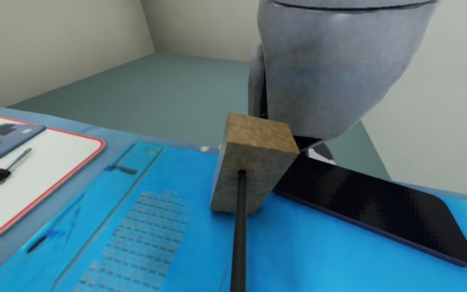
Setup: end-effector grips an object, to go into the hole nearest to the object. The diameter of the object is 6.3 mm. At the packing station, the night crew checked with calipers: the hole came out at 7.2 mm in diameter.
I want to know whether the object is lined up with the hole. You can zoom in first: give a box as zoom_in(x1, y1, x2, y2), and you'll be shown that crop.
zoom_in(190, 130, 290, 230)
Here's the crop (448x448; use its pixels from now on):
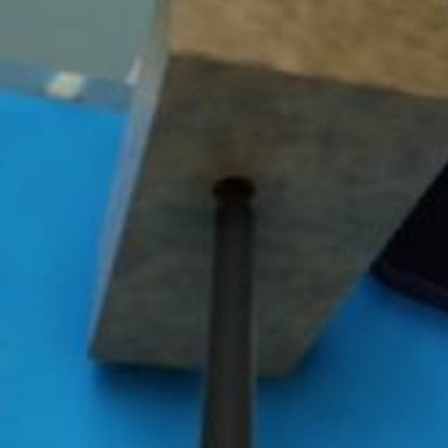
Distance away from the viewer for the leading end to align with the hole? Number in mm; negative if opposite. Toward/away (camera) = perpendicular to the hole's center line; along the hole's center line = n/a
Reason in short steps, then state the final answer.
Leading end at x=235, y=201, hole at x=233, y=190
Gap along the axis ≈ 0.5 mm
Pushed straight in, it lands at x=235, y=199
Its miss has a component of 8.4 px away from the viewer
Scale that way ≈ 3.71 px/mm
Offset = 8.4 / 3.71 = 2.3 mm
Answer: -2.3
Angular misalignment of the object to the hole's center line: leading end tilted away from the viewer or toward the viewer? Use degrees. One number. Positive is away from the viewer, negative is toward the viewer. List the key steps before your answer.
Leading end at x=235, y=201
30 mm back along its center line: x=229, y=369
If it were straight, that would be at x=246, y=389
The difference has a component of 17.0 px toward the viewer
At about 3.25 px/mm, that's 17.0 / 3.25 = 5.2 mm
Its rear end leans asin(5.2 / 30) = 10° that way, so its leading end points away from the viewer
Answer: 10
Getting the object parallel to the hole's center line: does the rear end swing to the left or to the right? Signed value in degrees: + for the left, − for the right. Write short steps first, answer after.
Leading end at x=235, y=201
30 mm back along its center line: x=229, y=369
If it were straight, that would be at x=246, y=389
The difference has a component of 16.0 px to the left
At about 7.7 px/mm, that's 16.0 / 7.7 = 2.1 mm
Its rear end leans asin(2.1 / 30) = 4° that way, so its leading end points to the right
Answer: -4
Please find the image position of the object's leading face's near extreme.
x=235, y=189
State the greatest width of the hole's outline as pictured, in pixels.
45
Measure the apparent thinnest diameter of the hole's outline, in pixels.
27
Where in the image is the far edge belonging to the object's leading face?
x=236, y=213
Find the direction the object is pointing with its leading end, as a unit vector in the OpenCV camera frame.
[0.08, -0.55, 0.83]
